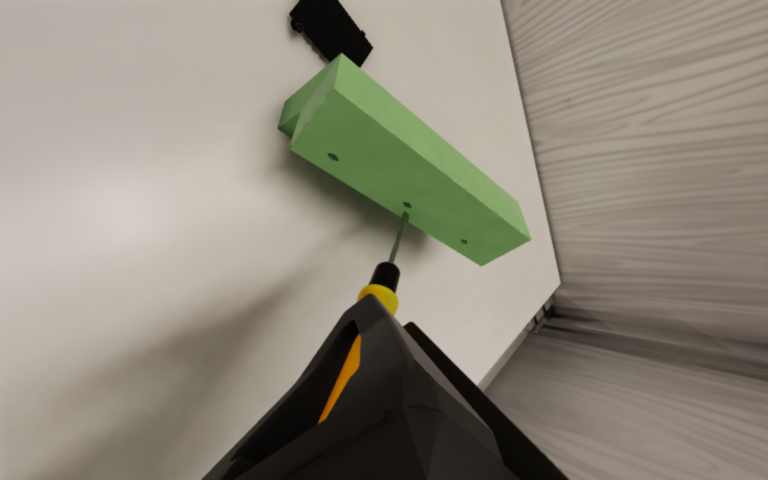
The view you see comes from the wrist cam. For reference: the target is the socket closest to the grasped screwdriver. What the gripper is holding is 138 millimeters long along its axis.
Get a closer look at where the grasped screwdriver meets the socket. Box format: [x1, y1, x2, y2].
[360, 170, 460, 270]
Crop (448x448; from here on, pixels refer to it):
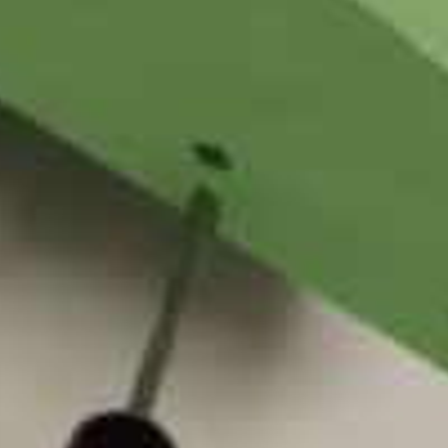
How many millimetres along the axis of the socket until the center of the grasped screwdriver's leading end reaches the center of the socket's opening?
6.6 mm
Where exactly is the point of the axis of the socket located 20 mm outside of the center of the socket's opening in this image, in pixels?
(217, 271)
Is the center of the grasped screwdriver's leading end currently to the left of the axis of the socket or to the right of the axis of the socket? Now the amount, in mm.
0.4 mm left
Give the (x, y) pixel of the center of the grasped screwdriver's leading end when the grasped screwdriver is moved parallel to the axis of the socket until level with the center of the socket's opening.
(208, 157)
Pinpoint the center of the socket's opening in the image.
(211, 156)
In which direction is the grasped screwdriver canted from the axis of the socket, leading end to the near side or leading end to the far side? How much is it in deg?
13° to the far side
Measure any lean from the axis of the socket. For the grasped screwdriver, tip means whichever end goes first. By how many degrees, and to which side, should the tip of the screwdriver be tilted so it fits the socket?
12° to the left
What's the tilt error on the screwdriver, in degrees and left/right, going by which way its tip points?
12° right
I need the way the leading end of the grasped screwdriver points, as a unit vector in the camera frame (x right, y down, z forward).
[0.23, -0.61, 0.76]
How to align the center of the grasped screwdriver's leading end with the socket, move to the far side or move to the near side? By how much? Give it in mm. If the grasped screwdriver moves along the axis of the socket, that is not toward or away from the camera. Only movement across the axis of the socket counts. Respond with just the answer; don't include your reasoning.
0.2 mm to the near side
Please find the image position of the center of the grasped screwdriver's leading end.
(210, 194)
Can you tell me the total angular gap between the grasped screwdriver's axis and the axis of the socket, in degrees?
17
